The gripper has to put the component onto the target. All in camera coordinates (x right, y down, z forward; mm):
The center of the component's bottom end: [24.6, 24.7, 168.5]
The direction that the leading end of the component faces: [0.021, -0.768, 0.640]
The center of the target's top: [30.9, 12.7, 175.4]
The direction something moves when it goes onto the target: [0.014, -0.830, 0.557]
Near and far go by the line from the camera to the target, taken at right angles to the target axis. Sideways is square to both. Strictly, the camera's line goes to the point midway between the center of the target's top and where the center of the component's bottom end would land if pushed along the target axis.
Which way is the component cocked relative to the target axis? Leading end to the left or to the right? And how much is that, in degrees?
left, 1 degree

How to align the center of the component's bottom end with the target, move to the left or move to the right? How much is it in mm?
right, 6.2 mm

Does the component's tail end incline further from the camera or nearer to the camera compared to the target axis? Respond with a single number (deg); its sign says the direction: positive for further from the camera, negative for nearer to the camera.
-6
